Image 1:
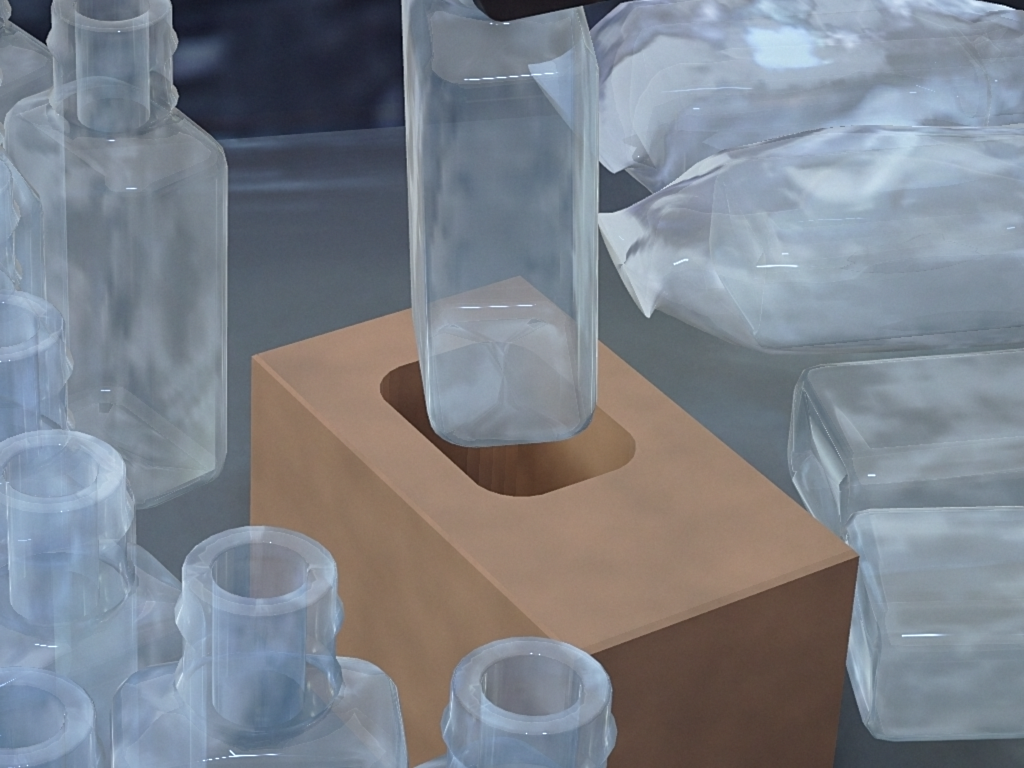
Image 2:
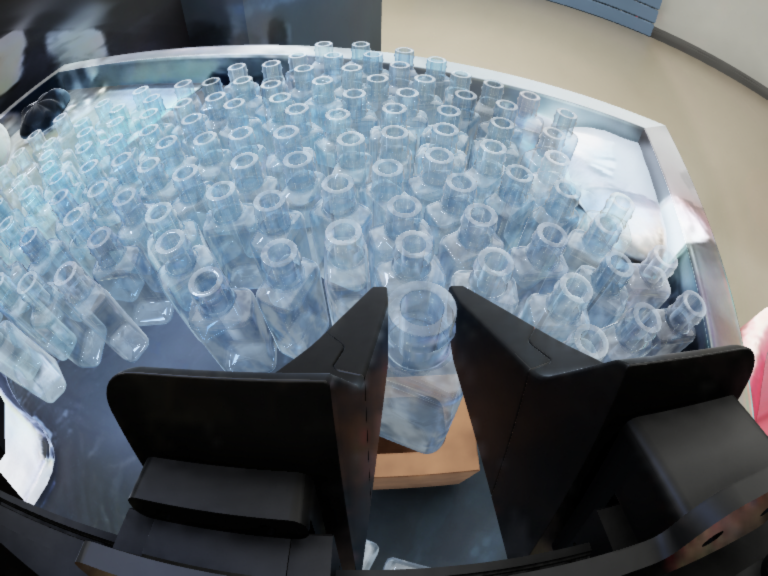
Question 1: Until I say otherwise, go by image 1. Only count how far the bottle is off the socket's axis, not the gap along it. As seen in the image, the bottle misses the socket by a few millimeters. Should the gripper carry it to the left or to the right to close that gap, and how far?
To the right, 1 mm
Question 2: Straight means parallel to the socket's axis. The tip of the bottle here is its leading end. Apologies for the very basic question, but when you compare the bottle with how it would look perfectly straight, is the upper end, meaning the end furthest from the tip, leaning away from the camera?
No
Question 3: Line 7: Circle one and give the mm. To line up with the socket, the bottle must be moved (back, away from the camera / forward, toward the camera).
Forward, toward the camera, 1 mm
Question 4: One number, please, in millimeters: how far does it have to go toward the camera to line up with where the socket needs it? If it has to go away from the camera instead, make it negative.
+1 mm
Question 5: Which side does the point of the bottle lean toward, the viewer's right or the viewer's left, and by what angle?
The viewer's right, 3°
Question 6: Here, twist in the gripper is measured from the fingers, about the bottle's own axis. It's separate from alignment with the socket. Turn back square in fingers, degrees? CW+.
-25°
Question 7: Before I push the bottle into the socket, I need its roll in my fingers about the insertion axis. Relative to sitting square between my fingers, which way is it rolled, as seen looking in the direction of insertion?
Clockwise
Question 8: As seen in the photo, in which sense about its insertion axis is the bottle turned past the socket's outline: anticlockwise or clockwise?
clockwise
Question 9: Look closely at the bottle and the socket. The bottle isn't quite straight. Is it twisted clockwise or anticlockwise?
clockwise
